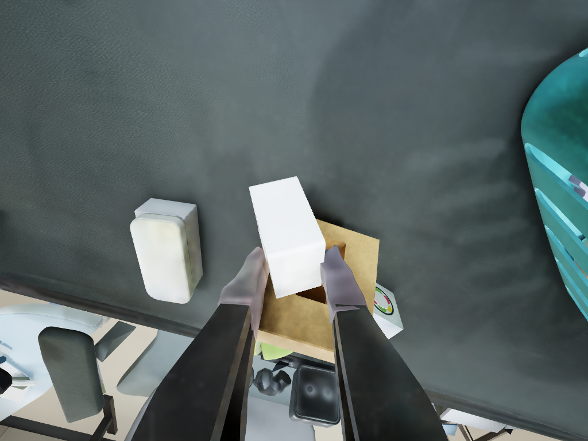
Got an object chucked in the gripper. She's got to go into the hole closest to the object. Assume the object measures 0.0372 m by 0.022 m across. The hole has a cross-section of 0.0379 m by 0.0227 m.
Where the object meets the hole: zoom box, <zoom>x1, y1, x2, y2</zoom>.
<zoom>200, 180, 400, 380</zoom>
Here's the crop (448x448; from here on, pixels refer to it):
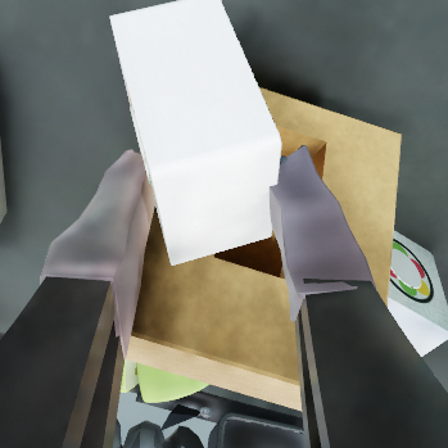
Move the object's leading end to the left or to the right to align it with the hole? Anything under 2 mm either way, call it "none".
right
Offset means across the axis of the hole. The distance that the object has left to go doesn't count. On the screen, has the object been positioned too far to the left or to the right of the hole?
It has been positioned too far to the left.
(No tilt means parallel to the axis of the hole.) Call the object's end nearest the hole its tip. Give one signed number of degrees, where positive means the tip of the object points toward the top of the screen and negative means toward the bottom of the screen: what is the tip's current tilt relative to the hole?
-9
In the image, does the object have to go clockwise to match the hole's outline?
Yes.
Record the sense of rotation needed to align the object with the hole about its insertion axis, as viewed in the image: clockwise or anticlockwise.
clockwise
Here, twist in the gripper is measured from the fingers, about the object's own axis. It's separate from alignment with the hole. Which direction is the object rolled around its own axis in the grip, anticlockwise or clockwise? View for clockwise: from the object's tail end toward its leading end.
anticlockwise
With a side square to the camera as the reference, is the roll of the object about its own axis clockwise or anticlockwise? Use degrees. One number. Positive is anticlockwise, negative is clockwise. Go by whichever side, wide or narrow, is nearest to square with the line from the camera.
11
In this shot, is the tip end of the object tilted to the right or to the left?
It's tilted to the right.
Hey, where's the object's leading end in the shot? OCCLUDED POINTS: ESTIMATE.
[198, 178]
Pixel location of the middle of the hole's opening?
[274, 195]
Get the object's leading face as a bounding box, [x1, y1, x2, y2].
[134, 103, 271, 268]
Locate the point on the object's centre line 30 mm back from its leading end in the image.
[190, 96]
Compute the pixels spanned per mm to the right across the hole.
3.9
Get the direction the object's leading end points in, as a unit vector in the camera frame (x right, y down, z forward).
[0.03, 0.61, 0.79]
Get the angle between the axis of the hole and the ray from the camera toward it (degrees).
26°
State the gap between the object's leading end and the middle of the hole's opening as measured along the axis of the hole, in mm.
9.6 mm
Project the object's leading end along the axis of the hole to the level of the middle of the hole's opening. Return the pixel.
[190, 192]
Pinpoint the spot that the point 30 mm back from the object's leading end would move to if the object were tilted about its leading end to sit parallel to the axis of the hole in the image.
[231, 120]
